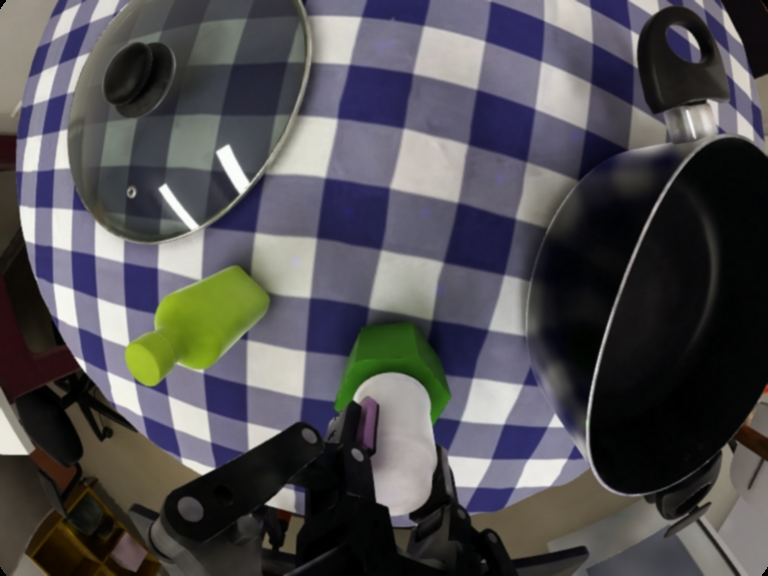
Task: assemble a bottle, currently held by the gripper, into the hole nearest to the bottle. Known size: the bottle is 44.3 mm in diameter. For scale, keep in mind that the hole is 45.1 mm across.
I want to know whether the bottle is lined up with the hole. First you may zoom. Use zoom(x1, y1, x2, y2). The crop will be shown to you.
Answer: zoom(260, 340, 490, 570)
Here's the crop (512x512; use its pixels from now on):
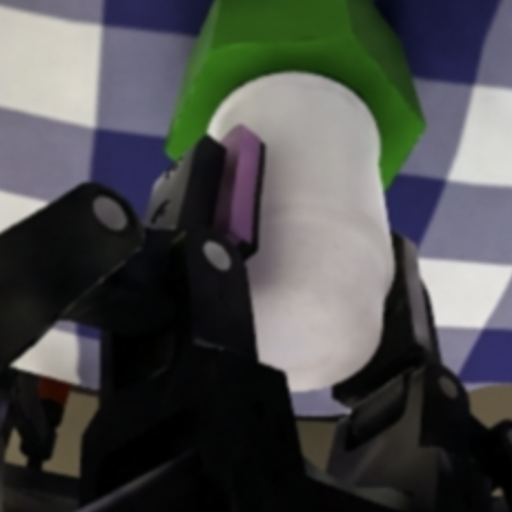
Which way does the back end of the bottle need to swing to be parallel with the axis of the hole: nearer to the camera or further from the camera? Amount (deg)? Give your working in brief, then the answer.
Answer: If it were straight, the bottle would be seen about 35° from end-on
It's seen about 31° from end-on
Its back end leans 35 - 31 = 4° nearer to the camera, so its leading end points further from the camera
=> Further, 4°
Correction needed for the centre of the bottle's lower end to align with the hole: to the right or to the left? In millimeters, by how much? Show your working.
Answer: Leading end at (292, 148), hole at (294, 142)
Gap along the axis ≈ 6.1 mm
Pushed straight in, it lands at (292, 135)
Its miss has a component of 1.6 px to the left
Scale that way ≈ 3.81 px/mm
Offset = 1.6 / 3.81 = 0.4 mm
=> Right, 0.4 mm
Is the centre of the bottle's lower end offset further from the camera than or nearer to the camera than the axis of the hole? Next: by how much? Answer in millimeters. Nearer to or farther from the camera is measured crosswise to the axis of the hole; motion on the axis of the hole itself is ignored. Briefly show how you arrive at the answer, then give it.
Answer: Leading end at (292, 148), hole at (294, 142)
Gap along the axis ≈ 6.1 mm
Pushed straight in, it lands at (292, 135)
Its miss has a component of 6.6 px nearer to the camera
Scale that way ≈ 3.08 px/mm
Offset = 6.6 / 3.08 = 2.1 mm
=> Nearer, 2.1 mm
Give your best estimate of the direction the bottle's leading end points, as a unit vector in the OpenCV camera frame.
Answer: [0.01, -0.18, 0.98]
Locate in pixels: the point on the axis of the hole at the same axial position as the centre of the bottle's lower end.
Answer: (294, 155)
